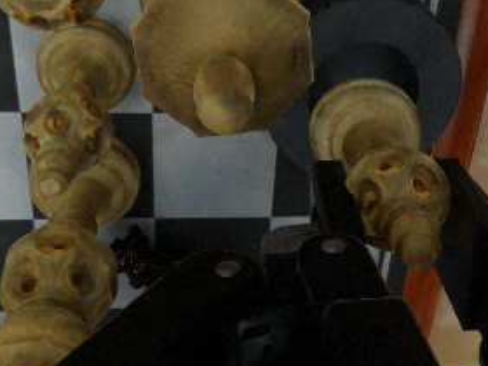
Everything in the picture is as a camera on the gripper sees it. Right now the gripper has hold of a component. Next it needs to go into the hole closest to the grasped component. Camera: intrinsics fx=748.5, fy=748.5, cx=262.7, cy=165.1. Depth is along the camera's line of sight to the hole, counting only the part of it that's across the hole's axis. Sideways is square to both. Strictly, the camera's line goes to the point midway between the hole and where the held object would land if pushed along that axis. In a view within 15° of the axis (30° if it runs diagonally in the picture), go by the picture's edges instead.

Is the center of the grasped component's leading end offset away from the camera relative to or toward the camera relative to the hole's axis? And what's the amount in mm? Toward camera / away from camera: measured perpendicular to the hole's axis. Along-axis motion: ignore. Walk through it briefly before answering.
Leading end at (362, 128), hole at (363, 95)
Gap along the axis ≈ 22.2 mm
Pushed straight in, it lands at (345, 91)
Its miss has a component of 10.8 px toward the camera
Scale that way ≈ 3.06 px/mm
Offset = 10.8 / 3.06 = 3.5 mm
=> 3.5 mm toward
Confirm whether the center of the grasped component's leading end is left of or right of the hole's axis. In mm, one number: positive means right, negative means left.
-4.0
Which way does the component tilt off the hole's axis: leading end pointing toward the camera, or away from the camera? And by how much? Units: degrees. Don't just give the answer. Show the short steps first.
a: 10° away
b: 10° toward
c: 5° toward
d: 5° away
If it were straight, the component would be seen about 32° from end-on
It's seen about 22° from end-on
Its rear end leans 32 - 22 = 10° toward the camera, so its leading end points away from the camera
=> a
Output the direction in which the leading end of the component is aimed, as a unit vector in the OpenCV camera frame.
[-0.04, -0.38, 0.92]
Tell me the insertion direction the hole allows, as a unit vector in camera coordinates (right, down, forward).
[-0.11, -0.52, 0.85]
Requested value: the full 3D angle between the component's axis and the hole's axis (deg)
10
